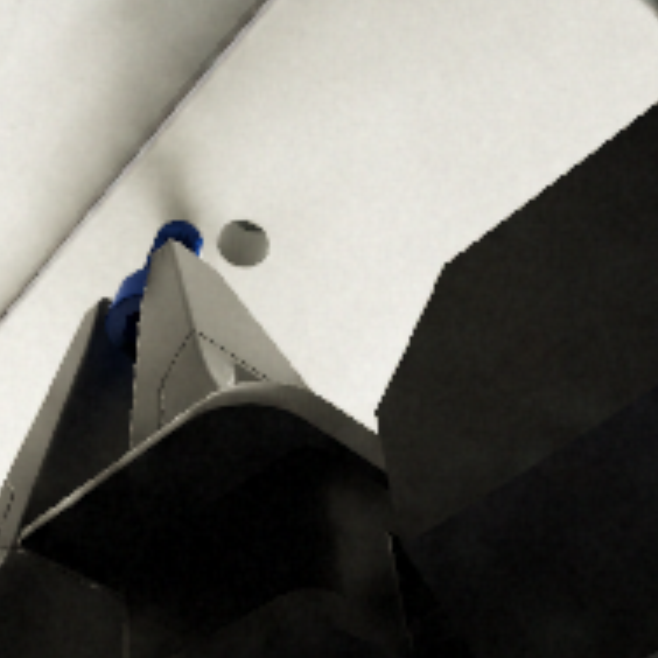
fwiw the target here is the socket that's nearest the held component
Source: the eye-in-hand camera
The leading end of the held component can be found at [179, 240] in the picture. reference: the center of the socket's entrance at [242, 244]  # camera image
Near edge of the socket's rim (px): [252, 222]
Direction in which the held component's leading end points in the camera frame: [0.18, -0.51, 0.84]
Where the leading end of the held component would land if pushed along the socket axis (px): [182, 235]

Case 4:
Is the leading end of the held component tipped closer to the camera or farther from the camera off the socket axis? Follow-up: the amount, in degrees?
Hard to tell from this view: somewhere between 9° closer and 28° farther. A closer look or another angle would help.

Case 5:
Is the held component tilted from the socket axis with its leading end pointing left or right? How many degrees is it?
Hard to tell from this view: somewhere between 9° left and 28° right. A closer look or another angle would help.
